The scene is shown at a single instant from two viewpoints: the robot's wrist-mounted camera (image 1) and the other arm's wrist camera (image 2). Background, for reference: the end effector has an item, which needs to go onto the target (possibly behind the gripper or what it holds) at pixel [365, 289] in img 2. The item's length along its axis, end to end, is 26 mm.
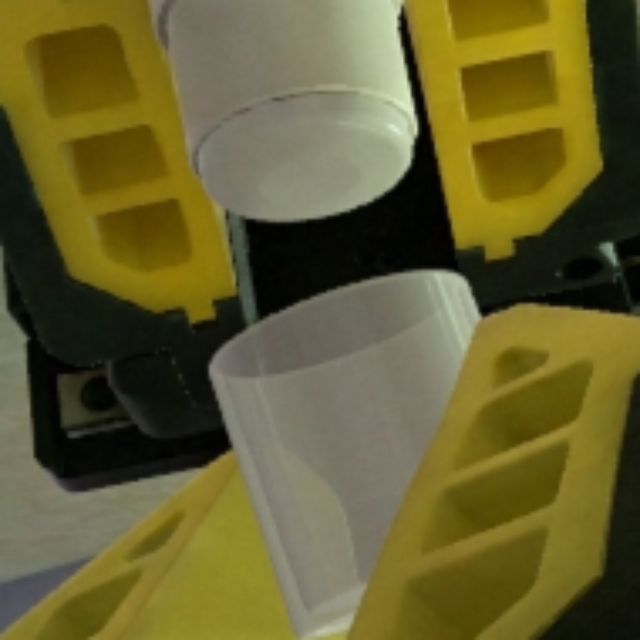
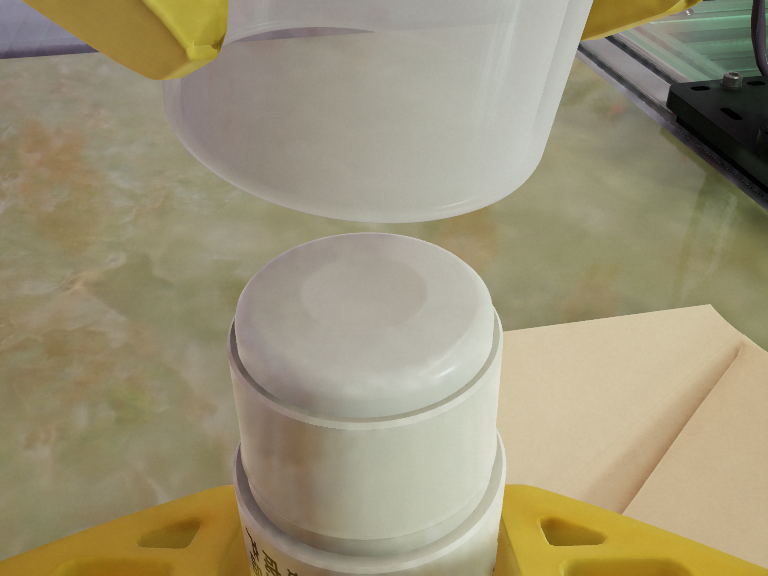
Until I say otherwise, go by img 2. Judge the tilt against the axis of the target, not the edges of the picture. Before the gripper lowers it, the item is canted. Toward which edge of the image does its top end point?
Right

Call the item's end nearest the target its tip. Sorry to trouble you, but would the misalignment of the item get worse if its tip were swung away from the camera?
Yes

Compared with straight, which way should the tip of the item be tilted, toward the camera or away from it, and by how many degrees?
Toward the camera, 8°

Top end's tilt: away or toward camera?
toward
